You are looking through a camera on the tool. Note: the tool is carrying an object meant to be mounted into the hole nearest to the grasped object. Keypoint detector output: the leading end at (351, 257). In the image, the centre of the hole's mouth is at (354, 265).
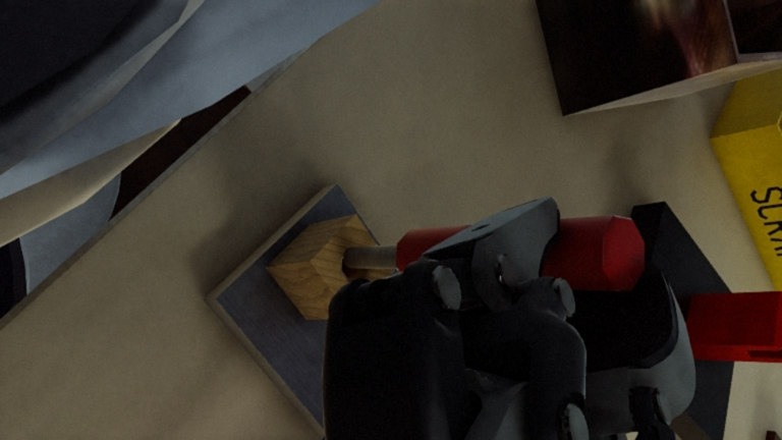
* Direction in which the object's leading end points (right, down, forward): [-0.60, 0.06, 0.80]
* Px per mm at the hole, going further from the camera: 2.0
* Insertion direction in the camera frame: [-0.64, 0.13, 0.75]
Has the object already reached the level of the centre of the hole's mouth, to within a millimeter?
Yes
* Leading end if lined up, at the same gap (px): (356, 265)
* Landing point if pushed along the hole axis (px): (350, 257)
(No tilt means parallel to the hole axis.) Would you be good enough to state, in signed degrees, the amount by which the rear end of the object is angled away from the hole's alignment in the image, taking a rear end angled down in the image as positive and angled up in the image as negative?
+4.0°
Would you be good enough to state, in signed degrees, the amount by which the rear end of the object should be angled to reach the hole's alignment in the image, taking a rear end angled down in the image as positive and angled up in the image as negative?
-4.0°
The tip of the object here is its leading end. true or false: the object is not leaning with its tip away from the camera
false
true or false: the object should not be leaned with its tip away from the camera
true
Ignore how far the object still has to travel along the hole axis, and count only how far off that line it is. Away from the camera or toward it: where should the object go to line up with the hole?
Away from it
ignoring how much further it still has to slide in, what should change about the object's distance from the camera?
make it farther
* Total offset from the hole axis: 0.4 cm
